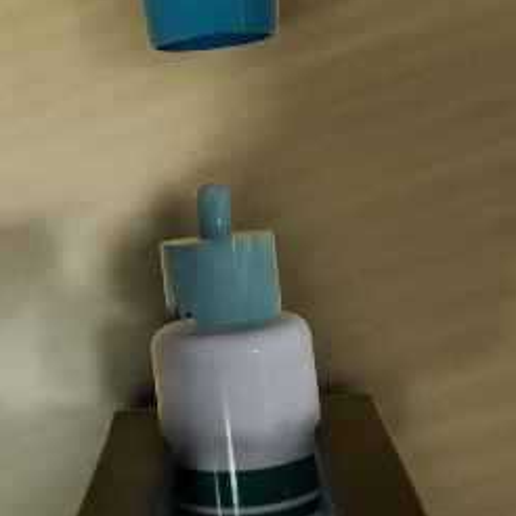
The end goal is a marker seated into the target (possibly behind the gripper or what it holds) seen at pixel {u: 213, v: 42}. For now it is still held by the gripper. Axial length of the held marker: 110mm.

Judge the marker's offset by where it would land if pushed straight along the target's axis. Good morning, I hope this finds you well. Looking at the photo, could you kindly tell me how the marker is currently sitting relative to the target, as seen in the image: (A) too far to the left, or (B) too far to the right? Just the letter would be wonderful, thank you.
A
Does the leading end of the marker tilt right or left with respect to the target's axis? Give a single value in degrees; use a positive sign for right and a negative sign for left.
-0.7
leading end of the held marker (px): x=209, y=182
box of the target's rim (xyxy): [156, 31, 272, 51]
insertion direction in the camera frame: [-0.11, -0.99, -0.02]
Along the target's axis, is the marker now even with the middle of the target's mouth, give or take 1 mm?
no
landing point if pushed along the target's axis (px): x=195, y=46
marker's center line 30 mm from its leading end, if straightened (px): x=240, y=469
